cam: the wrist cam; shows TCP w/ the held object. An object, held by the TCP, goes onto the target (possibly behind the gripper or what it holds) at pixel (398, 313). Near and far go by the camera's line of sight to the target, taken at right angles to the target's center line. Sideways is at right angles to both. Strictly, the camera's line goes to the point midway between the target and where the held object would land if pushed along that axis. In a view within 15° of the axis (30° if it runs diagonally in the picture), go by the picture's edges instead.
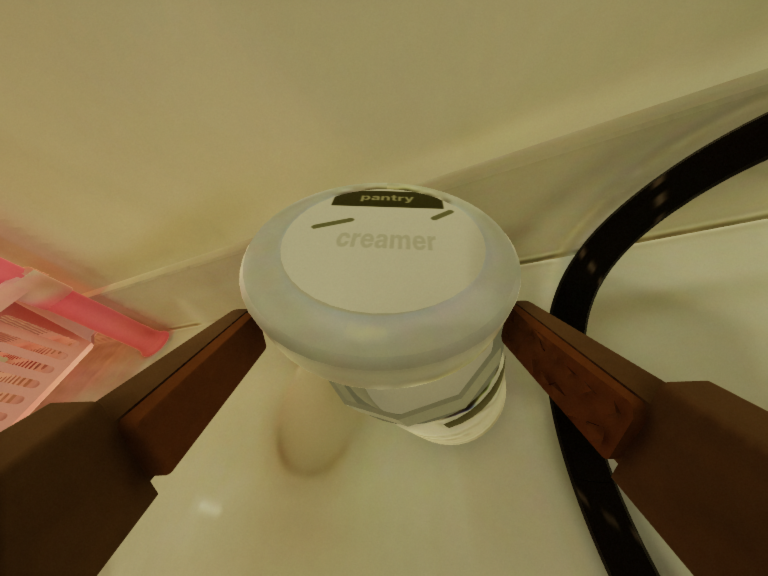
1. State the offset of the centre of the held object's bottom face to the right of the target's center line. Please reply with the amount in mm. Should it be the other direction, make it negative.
2.6

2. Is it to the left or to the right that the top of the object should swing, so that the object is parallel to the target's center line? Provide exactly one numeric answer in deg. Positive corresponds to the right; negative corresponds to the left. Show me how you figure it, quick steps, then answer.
Lower end at (382, 271)
10 mm back along its center line: (382, 251)
If it were straight, that would be at (372, 253)
The difference has a component of 9.2 px to the right
At about 2.81 px/mm, that's 9.2 / 2.81 = 3.3 mm
Its top leans asin(3.3 / 10) = 19° that way, so its lower end points to the left
Final answer: -19

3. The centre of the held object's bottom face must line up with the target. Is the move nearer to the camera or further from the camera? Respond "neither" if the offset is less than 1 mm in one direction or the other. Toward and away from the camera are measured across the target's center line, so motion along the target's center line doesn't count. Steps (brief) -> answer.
Lower end at (382, 271), target at (398, 313)
Gap along the axis ≈ 20.7 mm
Pushed straight on, it lands at (399, 302)
Its miss has a component of 9.3 px further from the camera
Scale that way ≈ 1.76 px/mm
Offset = 9.3 / 1.76 = 5.3 mm
Final answer: nearer

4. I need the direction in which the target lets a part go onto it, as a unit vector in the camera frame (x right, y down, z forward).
[0.36, 0.61, 0.70]

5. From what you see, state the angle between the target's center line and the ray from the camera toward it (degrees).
38°

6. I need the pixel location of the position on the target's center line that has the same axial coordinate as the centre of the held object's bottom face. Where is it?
(381, 283)

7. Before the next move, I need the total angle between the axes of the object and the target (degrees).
20°
